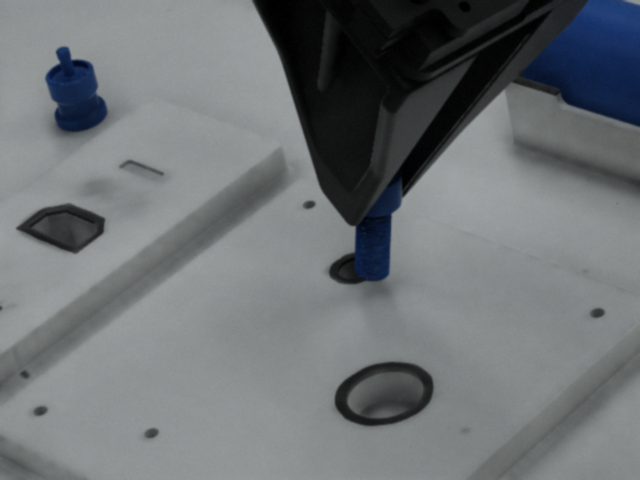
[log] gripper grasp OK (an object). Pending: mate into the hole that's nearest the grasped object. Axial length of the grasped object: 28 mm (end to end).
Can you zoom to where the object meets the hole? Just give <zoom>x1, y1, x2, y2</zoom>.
<zoom>280, 180, 440, 340</zoom>
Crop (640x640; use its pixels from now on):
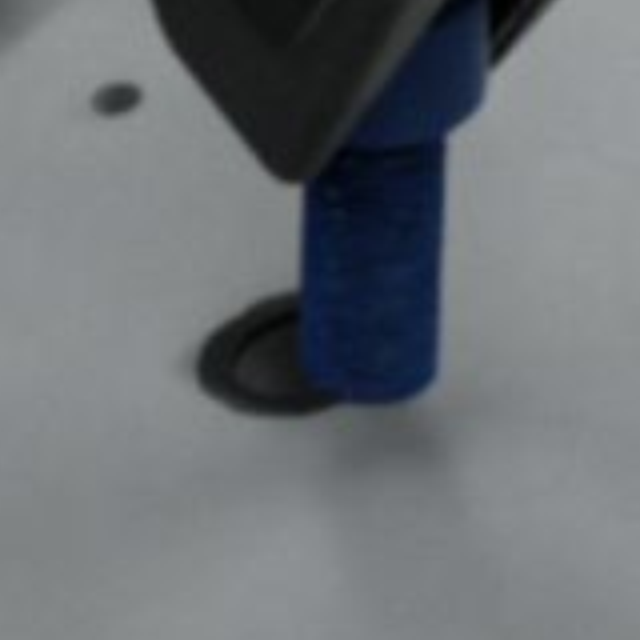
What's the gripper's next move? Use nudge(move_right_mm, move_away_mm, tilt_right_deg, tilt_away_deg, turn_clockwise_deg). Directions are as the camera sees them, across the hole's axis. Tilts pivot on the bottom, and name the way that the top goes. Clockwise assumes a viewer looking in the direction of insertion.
nudge(-3.4, 9.5, -9, 4, 0)
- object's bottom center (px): (368, 364)
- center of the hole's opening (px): (305, 350)
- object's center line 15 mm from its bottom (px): (364, 158)
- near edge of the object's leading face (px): (377, 408)
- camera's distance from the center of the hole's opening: 59.3 cm
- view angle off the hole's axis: 55°
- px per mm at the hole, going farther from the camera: 9.7
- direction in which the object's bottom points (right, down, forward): [0.03, 0.79, 0.62]
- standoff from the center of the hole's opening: 4.7 mm
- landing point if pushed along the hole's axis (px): (383, 429)
